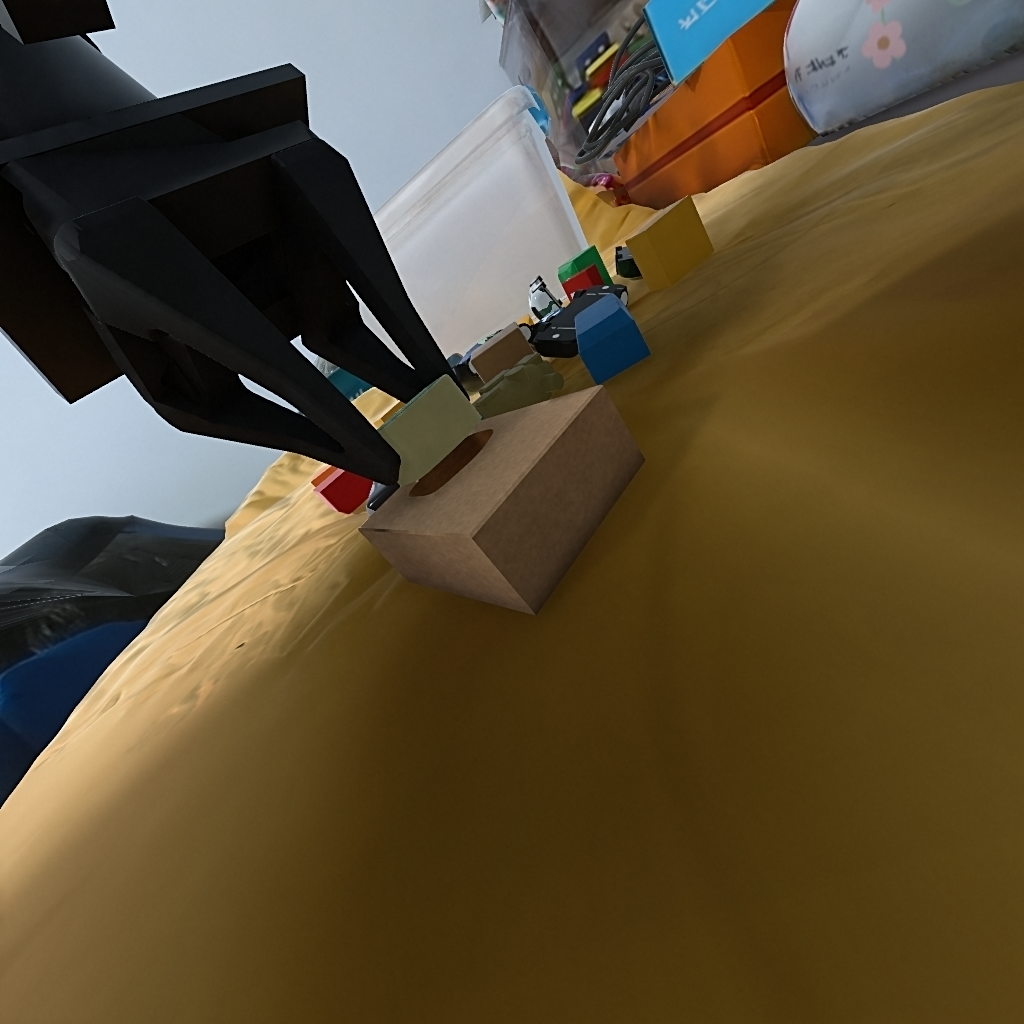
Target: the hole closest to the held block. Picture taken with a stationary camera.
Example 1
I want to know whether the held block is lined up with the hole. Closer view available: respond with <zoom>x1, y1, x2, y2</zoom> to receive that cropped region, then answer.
<zoom>360, 370, 530, 540</zoom>
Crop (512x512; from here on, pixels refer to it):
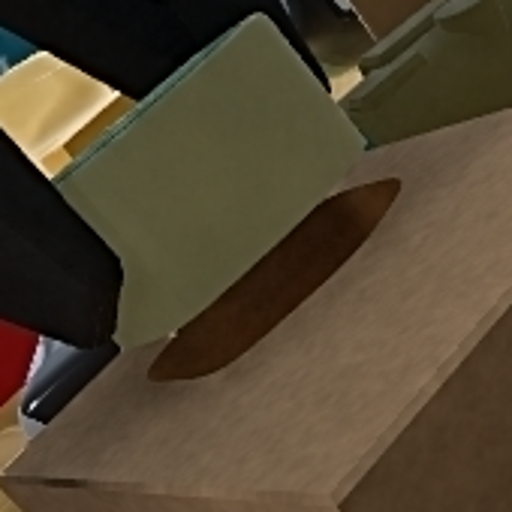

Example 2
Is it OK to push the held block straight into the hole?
Not yet. Swing the held block's top 2° right and 5° to the near side, pivoting on its bottom. Shift the held block 0.9 mm to the far side. Then guide it straight in.
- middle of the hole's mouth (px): (275, 277)
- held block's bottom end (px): (246, 242)
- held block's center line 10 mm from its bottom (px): (177, 163)
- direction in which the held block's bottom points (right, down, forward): [0.60, 0.72, 0.34]
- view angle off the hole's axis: 75°
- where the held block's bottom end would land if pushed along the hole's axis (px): (275, 280)
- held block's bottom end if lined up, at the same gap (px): (246, 240)
